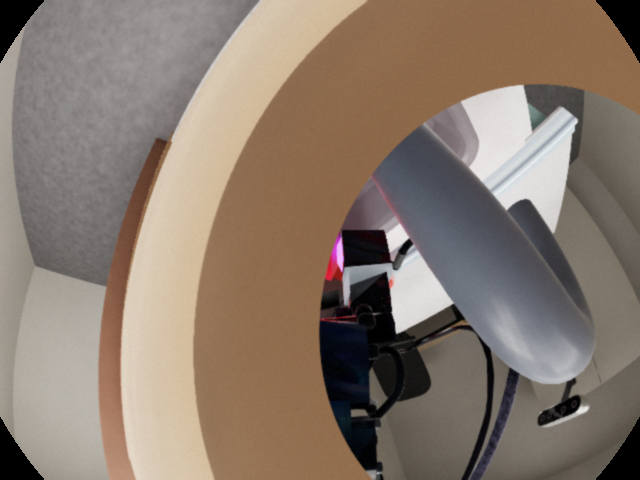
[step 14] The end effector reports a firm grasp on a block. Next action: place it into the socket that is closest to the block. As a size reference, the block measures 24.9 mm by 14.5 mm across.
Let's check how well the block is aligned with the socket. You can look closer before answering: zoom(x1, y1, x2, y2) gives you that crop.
zoom(270, 230, 370, 330)
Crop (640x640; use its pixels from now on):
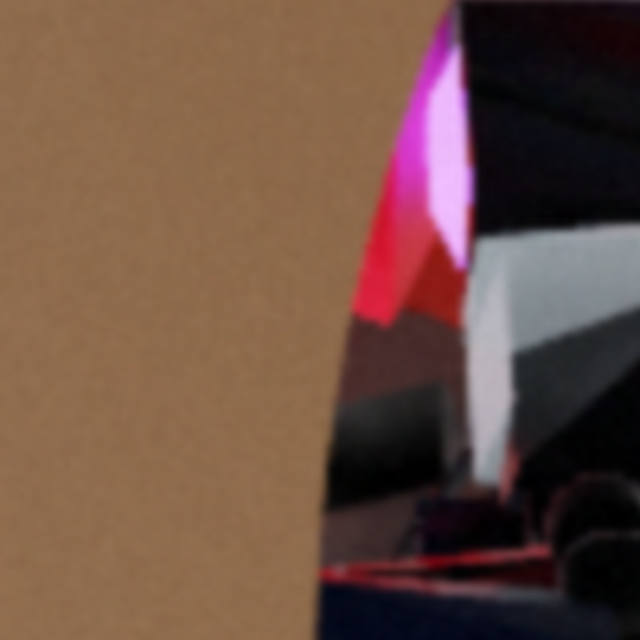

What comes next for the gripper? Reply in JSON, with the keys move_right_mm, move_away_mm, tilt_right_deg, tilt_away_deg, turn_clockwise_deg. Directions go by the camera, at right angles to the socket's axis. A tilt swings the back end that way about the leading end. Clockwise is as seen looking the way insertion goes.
{"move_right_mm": 4.8, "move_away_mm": -0.4, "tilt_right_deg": -1, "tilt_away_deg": 0, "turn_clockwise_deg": -38}
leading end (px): [319, 241]
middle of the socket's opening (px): [373, 448]
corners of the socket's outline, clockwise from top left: [275, 419], [444, 378], [474, 475], [300, 518]
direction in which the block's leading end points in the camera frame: [0.03, 0.57, 0.82]
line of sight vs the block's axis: 29°

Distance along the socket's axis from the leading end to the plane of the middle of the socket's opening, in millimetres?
Hard to tell at this size: roughly 45 to 71 mm. A closer look would settle it.
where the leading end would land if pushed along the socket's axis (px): [342, 448]
